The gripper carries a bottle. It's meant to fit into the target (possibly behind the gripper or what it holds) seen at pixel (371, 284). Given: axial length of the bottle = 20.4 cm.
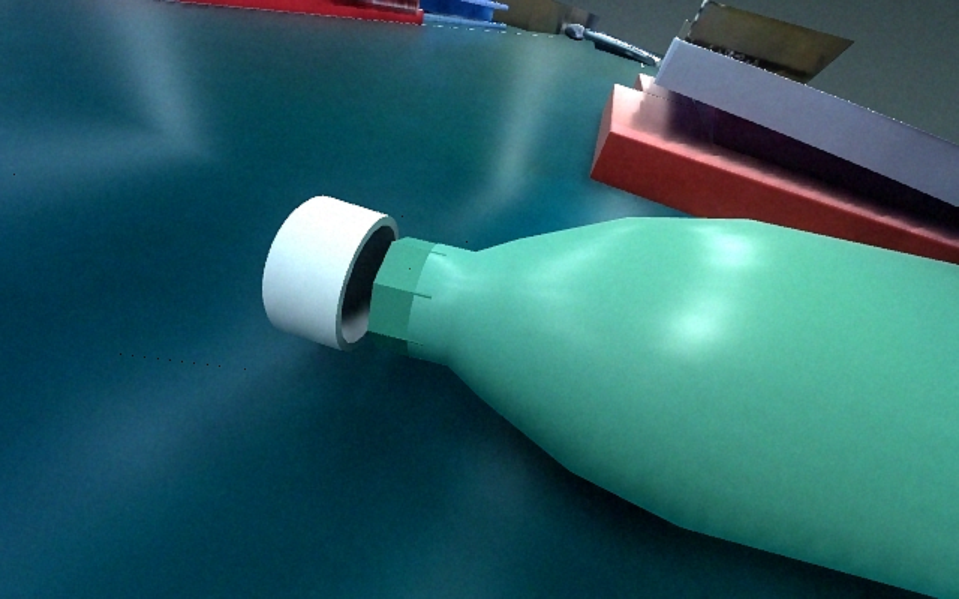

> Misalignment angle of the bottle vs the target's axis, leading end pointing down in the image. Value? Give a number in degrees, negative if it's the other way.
4
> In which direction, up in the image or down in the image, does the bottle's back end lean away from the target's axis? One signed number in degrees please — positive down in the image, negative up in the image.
-4
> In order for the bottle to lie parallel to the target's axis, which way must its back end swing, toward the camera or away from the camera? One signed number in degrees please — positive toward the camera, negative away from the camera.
-3
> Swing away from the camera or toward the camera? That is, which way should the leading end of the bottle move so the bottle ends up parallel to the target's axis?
toward
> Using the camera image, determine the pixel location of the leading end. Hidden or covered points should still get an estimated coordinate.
(392, 291)
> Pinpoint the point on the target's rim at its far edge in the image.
(387, 289)
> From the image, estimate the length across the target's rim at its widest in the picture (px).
123 px
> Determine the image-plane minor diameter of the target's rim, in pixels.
40 px
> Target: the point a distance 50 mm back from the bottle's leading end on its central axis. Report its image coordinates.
(620, 347)
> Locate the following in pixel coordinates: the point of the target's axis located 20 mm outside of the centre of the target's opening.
(459, 312)
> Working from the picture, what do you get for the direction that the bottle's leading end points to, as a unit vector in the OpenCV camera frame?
[-0.97, -0.24, 0.06]
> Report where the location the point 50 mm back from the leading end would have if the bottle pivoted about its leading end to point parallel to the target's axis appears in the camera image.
(612, 361)
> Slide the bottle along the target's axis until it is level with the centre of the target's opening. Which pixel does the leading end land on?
(372, 285)
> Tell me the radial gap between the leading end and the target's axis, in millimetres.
0.5 mm
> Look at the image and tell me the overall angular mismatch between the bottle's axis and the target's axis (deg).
5°
